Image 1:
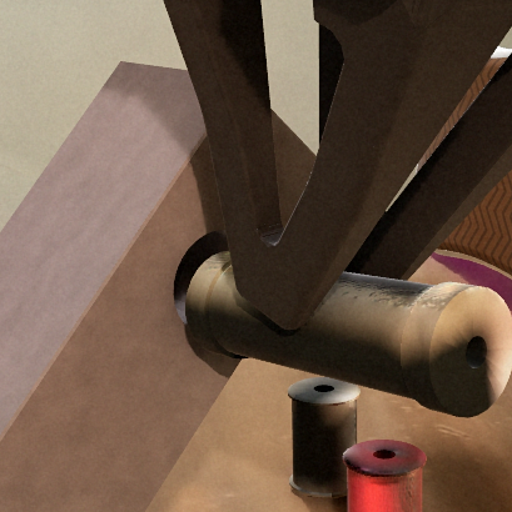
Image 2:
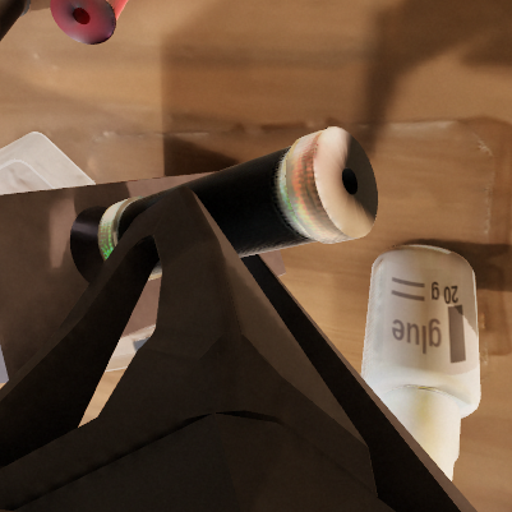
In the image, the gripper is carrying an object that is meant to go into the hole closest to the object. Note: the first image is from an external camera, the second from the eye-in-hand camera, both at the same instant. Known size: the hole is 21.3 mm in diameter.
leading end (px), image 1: [224, 301]
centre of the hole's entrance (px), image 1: [217, 282]
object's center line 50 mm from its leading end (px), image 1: [418, 341]
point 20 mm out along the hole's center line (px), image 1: [282, 305]
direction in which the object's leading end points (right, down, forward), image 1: [-0.60, -0.07, 0.80]
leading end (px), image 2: [129, 242]
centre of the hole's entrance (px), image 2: [104, 247]
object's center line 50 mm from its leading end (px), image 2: [294, 196]
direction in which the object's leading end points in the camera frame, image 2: [-0.70, 0.22, 0.68]
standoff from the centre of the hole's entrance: 5.6 mm
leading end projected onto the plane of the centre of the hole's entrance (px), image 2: [114, 247]
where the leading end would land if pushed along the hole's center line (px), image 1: [207, 295]
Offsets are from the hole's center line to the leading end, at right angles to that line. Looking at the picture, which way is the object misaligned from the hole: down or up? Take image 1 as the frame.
Down
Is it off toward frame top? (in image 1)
No
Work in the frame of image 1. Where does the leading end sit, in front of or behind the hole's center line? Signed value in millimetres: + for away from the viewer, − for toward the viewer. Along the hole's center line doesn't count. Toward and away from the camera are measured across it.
-1.3
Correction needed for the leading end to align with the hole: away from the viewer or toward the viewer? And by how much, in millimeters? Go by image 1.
away, 1.3 mm
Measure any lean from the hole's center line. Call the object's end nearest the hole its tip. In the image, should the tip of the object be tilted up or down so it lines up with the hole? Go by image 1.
up
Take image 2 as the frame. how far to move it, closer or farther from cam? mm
closer, 3.3 mm
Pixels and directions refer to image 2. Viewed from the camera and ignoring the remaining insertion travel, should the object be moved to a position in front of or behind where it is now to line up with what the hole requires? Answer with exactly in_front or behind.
in_front
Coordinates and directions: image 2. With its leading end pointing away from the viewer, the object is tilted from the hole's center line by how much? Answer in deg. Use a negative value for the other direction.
+5
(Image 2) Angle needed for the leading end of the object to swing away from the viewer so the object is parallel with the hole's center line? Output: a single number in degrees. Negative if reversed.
-5
